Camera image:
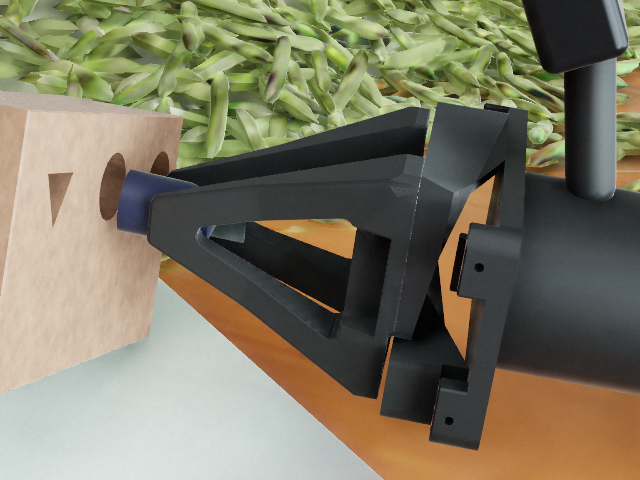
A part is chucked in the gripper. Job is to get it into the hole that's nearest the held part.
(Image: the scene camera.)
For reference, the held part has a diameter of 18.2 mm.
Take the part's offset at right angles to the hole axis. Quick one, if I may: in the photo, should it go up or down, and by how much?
Up, 3 mm
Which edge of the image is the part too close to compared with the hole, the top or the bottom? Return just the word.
bottom
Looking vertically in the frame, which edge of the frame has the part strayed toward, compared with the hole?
The bottom edge
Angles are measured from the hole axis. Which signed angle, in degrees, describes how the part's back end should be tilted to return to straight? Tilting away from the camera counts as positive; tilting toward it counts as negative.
-8°
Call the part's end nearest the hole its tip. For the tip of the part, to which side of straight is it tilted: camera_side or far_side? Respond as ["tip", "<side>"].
["tip", "camera_side"]
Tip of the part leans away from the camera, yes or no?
No
